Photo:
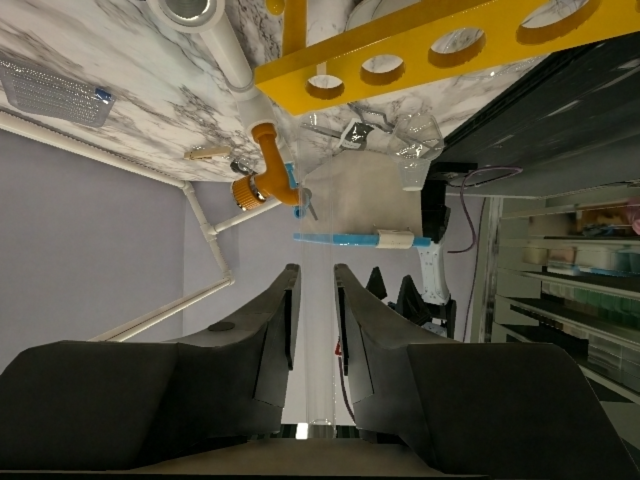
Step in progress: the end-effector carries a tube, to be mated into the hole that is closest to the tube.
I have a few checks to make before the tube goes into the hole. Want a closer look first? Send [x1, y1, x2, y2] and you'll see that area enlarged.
[240, 30, 420, 210]
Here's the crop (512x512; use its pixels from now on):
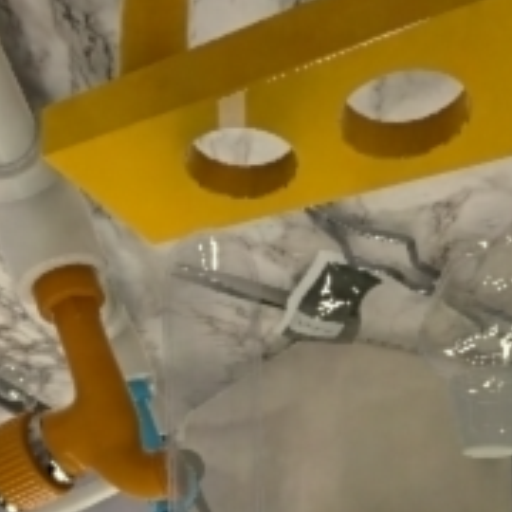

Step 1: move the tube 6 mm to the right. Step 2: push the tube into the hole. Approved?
No. Swing the tube's back end 4 degrees to the left and 5 degrees nearer to the camera, pivoting on its leading end. Then make that move, and guide it straight in.
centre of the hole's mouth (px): (241, 166)
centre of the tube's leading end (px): (209, 232)
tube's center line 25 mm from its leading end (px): (212, 362)
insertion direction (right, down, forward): [0.04, -1.00, -0.02]
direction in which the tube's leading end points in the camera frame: [-0.02, -0.99, -0.11]
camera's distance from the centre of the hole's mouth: 15.9 cm
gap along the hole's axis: 13 mm
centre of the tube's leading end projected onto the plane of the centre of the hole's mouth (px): (212, 166)
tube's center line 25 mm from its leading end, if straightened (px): (204, 359)
